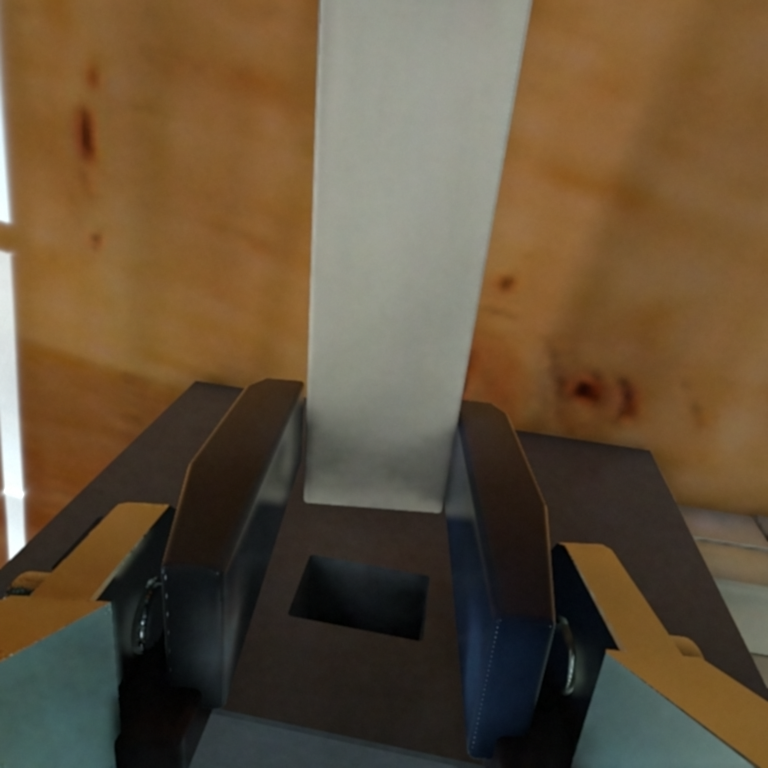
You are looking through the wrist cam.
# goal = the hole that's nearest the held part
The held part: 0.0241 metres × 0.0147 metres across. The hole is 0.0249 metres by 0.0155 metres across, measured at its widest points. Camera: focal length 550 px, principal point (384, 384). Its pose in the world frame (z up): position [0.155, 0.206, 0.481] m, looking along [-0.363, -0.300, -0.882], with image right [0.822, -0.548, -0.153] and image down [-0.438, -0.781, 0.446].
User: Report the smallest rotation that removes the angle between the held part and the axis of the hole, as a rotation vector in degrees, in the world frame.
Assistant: [0, 0, 0]

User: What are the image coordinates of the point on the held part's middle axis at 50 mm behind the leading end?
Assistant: (402, 203)

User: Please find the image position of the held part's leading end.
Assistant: (373, 483)

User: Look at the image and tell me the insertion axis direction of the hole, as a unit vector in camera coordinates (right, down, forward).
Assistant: [-0.09, 0.88, 0.46]

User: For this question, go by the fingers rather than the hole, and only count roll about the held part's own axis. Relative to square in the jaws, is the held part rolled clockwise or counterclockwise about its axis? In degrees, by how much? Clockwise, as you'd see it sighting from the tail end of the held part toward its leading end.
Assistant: Clockwise, 0.1°

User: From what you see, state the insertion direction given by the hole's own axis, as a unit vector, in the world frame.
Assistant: [-0.62, -0.78, 0.00]

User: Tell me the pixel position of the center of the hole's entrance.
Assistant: (362, 594)

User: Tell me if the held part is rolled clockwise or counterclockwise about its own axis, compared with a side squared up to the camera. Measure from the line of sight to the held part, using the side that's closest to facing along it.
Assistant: Counterclockwise

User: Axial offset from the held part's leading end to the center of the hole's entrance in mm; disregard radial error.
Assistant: 21.4 mm

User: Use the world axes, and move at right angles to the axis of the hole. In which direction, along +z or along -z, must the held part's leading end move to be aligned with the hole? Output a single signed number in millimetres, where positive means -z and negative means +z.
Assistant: -6.9

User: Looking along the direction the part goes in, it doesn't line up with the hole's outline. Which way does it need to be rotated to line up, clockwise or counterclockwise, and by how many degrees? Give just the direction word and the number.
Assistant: clockwise 8.4

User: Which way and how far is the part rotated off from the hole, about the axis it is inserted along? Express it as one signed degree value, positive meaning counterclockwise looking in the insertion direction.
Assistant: +8.4°

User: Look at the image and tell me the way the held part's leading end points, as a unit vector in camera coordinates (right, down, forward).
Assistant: [-0.09, 0.88, 0.46]

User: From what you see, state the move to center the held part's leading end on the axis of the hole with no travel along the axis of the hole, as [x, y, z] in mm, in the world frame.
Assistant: [0.5, -0.4, 6.9]

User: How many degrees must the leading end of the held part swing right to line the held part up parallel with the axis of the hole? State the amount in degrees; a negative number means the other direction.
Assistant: +0.3

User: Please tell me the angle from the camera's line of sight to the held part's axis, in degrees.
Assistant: 52.5°

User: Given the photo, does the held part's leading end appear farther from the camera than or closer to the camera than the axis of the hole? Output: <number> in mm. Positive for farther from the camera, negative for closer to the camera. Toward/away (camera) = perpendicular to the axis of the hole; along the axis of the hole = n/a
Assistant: +6.9

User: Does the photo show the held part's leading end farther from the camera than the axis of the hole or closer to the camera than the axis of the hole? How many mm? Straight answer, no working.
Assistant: Farther, 6.9 mm

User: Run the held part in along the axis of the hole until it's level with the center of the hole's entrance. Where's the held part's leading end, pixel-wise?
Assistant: (365, 567)

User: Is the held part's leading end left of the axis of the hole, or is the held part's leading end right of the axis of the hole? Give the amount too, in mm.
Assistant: Right, 0.2 mm

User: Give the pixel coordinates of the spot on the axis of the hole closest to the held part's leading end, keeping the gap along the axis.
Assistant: (370, 507)
